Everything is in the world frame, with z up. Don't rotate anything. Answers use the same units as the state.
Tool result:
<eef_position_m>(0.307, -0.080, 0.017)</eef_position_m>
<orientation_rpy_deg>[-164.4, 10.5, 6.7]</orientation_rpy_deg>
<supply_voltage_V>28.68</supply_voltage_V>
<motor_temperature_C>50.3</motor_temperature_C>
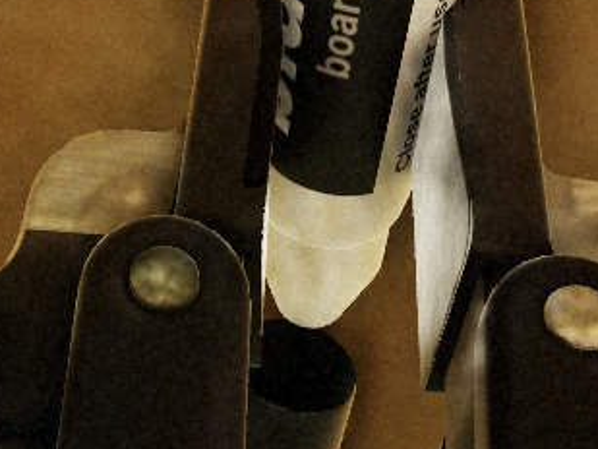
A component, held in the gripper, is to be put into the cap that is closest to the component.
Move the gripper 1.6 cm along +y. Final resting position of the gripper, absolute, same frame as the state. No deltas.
(0.307, -0.064, 0.017)
